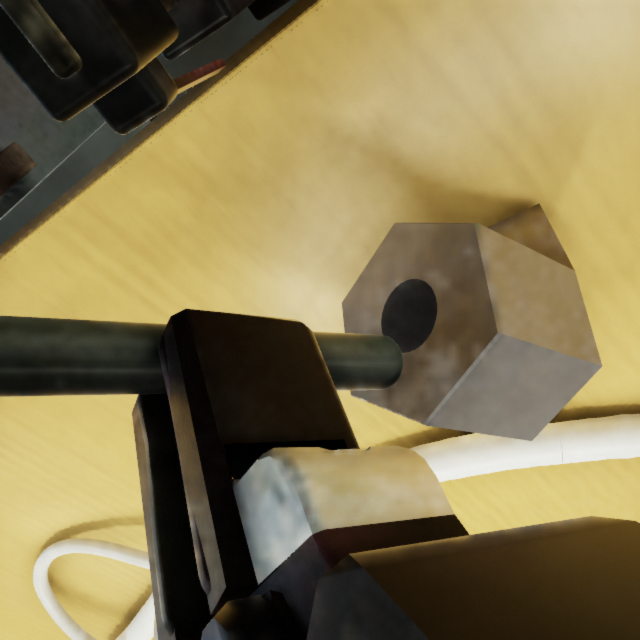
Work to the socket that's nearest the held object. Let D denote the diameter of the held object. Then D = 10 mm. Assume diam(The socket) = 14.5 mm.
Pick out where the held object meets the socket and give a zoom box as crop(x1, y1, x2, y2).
crop(270, 250, 540, 520)
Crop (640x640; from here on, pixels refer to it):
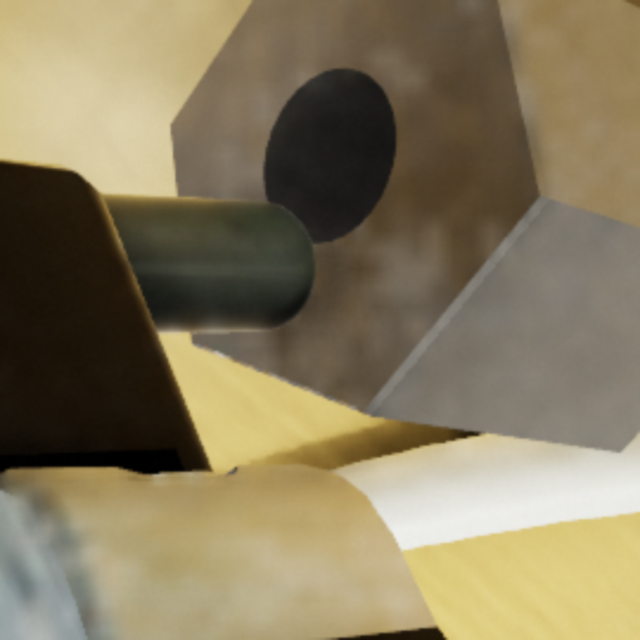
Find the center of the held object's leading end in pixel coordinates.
[288, 266]
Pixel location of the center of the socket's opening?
[326, 155]
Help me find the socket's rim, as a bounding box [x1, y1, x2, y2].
[263, 68, 396, 242]
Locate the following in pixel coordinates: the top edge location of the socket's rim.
[350, 68]
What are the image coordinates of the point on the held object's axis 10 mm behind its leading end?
[185, 264]
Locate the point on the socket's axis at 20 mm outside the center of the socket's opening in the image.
[136, 97]
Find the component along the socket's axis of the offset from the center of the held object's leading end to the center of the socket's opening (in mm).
3.5 mm
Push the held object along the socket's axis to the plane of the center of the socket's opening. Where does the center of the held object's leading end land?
[319, 273]
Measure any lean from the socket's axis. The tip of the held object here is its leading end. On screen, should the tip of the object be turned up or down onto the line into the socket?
down
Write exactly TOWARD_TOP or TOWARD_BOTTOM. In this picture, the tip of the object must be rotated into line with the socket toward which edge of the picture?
TOWARD_BOTTOM
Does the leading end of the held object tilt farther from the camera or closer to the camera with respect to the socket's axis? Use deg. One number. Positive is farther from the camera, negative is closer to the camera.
-1
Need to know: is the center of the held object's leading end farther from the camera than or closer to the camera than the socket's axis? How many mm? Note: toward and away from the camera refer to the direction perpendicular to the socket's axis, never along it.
closer, 2.6 mm
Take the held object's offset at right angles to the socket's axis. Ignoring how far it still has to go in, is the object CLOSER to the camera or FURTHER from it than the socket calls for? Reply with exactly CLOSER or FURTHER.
CLOSER
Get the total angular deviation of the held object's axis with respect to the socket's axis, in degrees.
9°
